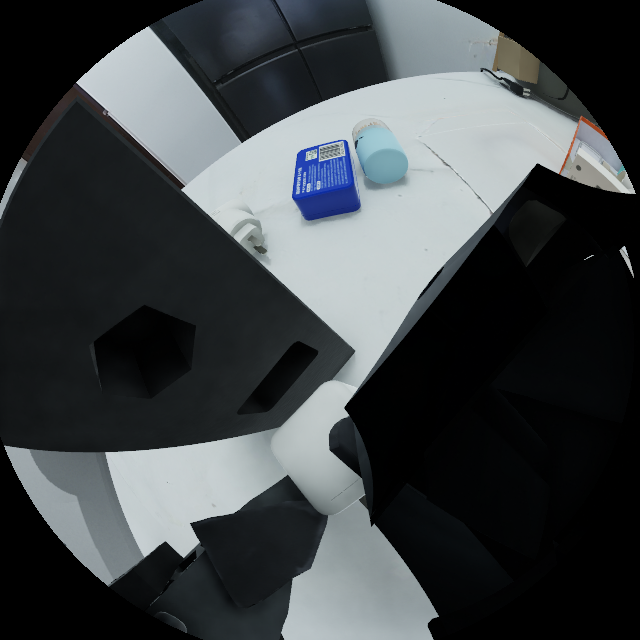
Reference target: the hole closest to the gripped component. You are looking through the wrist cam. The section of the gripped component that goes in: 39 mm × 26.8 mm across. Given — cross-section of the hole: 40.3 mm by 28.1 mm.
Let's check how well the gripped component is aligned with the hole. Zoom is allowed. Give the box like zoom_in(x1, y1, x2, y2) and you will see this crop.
zoom_in(180, 300, 390, 510)
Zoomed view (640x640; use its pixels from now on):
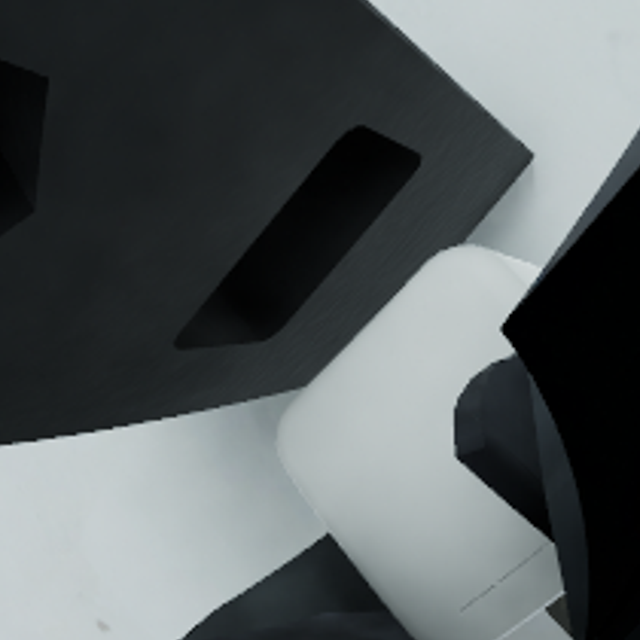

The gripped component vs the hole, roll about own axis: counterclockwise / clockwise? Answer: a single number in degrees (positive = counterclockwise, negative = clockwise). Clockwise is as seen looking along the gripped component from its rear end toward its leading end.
1

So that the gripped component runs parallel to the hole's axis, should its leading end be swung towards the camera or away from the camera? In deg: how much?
9 degrees towards

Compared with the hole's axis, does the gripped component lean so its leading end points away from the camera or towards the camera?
away

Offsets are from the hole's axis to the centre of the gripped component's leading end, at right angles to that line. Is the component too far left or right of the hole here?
right

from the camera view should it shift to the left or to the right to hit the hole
to the left

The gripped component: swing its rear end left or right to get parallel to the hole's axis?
right

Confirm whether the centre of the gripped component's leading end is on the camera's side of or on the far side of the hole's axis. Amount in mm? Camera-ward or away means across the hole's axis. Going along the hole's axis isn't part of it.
1 mm to the far side
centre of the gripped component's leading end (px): (399, 339)
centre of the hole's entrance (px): (304, 249)
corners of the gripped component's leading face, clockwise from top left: (443, 233), (518, 260), (367, 413), (262, 421)
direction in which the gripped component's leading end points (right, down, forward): [-0.60, -0.55, 0.58]
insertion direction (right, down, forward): [-0.70, -0.57, 0.43]
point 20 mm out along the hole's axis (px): (403, 349)

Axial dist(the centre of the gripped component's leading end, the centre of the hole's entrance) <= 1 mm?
no
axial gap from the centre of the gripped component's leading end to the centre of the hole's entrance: 18 mm
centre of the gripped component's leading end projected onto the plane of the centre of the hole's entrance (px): (309, 247)
